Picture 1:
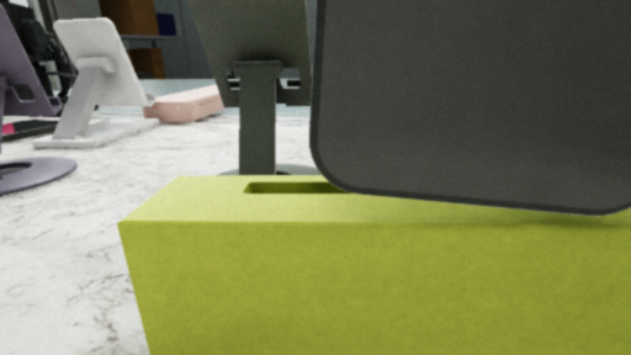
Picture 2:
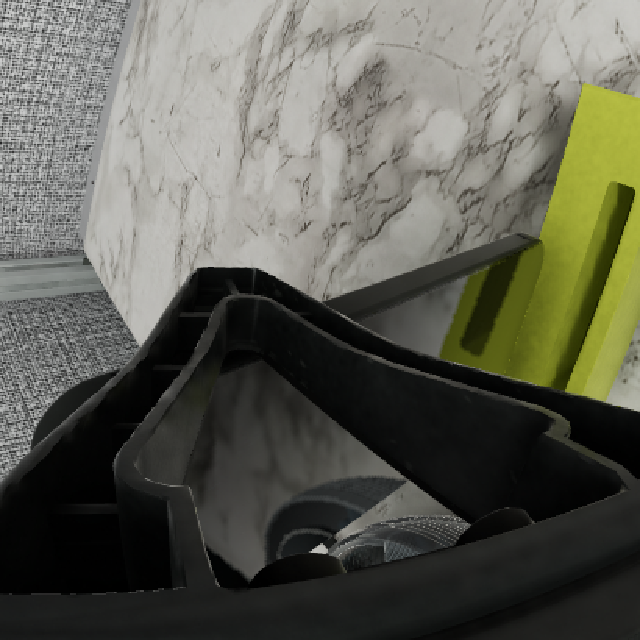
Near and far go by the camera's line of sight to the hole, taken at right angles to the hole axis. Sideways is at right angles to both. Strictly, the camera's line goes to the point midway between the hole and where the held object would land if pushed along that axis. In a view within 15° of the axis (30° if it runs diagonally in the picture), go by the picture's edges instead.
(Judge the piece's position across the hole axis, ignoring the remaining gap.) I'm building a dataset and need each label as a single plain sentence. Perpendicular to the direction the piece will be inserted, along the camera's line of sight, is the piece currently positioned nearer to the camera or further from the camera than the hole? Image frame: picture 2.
It is positioned further from the camera.
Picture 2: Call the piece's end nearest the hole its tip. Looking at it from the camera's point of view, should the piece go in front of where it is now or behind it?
front
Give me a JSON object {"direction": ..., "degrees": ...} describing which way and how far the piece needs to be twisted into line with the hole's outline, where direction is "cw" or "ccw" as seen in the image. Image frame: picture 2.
{"direction": "ccw", "degrees": 2}
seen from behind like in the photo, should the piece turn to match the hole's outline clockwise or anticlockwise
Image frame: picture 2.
anticlockwise
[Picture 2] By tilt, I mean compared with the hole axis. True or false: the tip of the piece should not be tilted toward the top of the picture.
True
